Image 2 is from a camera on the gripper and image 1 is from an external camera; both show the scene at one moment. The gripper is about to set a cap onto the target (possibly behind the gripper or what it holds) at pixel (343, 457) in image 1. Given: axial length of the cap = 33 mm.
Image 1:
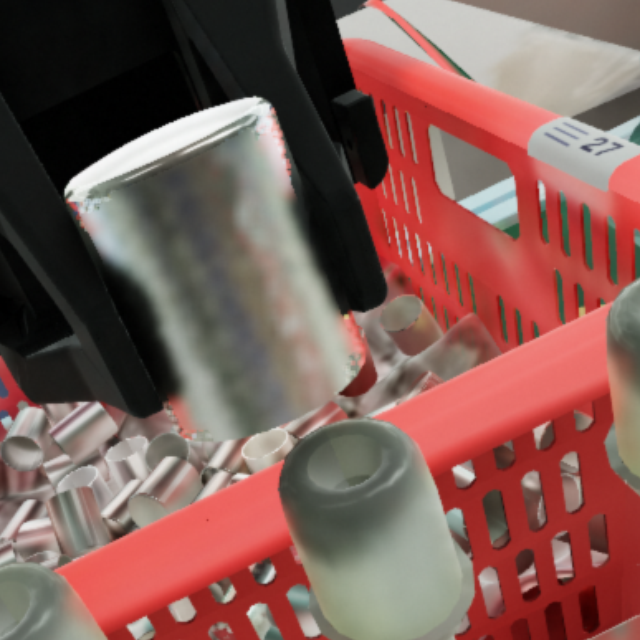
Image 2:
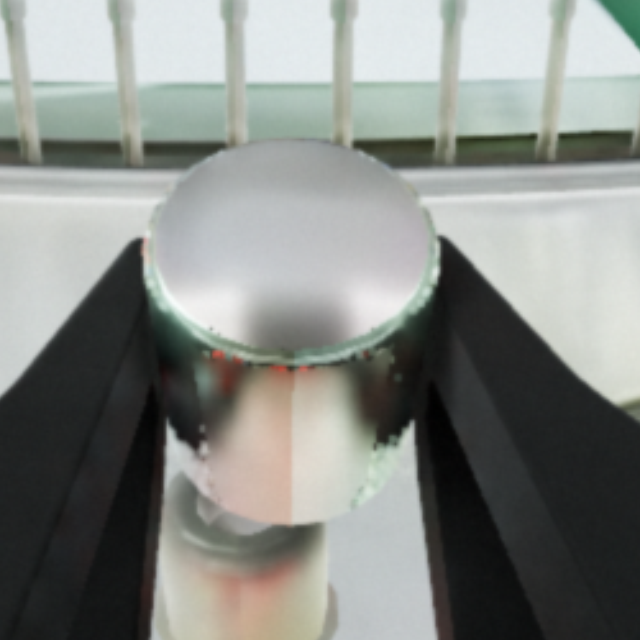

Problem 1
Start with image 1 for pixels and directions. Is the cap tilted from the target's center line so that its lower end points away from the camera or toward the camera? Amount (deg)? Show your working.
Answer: If it were straight, the cap would be seen about 56° from end-on
It's seen about 67° from end-on
Its tail end leans 67 - 56 = 11° away from the camera, so its lower end points toward the camera
Answer: Toward, 11°
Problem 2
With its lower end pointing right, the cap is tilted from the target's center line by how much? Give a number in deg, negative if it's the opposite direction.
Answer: 2
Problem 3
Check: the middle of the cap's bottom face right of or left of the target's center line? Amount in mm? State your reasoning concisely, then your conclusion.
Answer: Lower end at (267, 384), target at (343, 457)
Gap along the axis ≈ 15.5 mm
Pushed straight on, it lands at (303, 473)
Its miss has a component of 43.3 px left
Scale that way ≈ 7.6 px/mm
Offset = 43.3 / 7.6 = 5.7 mm
Answer: Left, 5.7 mm
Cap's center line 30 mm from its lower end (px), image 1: (169, 159)
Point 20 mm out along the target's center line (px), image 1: (299, 337)
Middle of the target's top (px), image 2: (240, 498)
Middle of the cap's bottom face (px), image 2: (289, 419)
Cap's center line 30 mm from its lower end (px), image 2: (291, 252)
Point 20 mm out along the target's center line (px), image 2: (235, 387)
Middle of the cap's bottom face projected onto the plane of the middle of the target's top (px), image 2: (289, 502)
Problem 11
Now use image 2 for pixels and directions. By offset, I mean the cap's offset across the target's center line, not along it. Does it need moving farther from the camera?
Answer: Yes.
